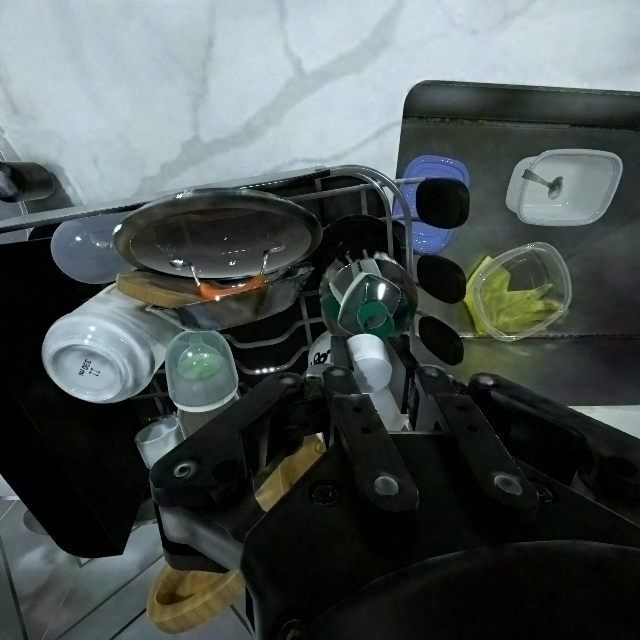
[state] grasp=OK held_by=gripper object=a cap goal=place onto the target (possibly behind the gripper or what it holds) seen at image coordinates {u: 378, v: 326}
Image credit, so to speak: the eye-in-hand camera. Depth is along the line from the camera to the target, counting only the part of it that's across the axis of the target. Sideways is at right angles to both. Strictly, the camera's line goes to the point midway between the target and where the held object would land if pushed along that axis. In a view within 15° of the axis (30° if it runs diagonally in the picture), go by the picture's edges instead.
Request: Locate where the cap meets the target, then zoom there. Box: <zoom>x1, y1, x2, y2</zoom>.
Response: <zoom>270, 280, 430, 440</zoom>
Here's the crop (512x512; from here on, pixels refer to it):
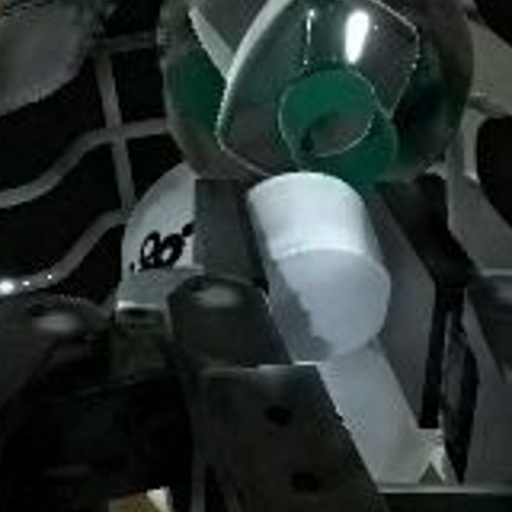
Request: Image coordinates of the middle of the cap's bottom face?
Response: (296, 231)
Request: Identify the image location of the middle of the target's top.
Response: (346, 149)
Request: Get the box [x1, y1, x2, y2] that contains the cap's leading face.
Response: [223, 171, 368, 286]
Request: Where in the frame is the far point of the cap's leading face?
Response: (319, 281)
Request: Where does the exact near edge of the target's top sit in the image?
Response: (329, 105)
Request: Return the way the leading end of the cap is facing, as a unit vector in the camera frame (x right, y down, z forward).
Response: [-0.05, -0.54, 0.84]
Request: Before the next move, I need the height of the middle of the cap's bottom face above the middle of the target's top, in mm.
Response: 35.5
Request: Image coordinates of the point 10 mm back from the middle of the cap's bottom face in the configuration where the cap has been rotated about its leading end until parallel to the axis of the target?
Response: (307, 265)
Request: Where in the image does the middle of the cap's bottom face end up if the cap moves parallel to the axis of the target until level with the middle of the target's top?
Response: (264, 134)
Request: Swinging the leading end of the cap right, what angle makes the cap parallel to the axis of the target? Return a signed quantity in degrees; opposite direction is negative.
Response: -3
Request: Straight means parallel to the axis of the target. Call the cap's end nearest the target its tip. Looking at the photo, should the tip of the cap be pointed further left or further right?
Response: It should be pointed further left.
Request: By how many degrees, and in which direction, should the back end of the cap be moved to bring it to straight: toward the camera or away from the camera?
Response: 6°, toward the camera
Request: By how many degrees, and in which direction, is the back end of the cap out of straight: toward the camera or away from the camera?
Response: 6°, away from the camera
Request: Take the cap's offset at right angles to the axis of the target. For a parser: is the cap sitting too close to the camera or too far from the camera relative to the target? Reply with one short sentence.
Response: It is too close to the camera.
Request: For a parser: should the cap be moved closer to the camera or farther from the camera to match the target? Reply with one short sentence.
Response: It should be moved farther from the camera.
